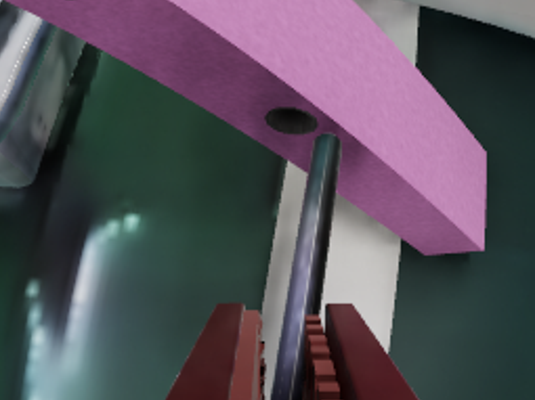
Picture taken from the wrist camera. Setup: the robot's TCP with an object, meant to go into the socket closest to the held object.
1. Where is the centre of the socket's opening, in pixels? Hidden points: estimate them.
(291, 121)
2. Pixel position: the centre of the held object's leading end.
(328, 139)
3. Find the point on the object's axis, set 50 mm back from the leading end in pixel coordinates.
(291, 382)
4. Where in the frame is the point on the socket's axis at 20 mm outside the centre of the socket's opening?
(276, 211)
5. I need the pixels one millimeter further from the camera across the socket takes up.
2.6
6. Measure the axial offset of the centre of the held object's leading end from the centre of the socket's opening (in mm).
3.2 mm
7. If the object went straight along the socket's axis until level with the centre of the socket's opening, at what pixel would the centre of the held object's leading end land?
(330, 126)
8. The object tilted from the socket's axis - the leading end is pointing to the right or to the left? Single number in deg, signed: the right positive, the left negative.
1.3
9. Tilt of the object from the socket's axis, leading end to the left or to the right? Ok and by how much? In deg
Right, 1.3°
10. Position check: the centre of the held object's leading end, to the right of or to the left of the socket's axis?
Right
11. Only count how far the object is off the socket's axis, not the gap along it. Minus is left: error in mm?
7.7 mm
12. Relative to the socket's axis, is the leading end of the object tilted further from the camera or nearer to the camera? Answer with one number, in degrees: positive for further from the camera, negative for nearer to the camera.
13.1
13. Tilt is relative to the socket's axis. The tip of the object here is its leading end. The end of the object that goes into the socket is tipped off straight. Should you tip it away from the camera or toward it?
toward
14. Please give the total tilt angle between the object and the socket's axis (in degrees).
13.2°
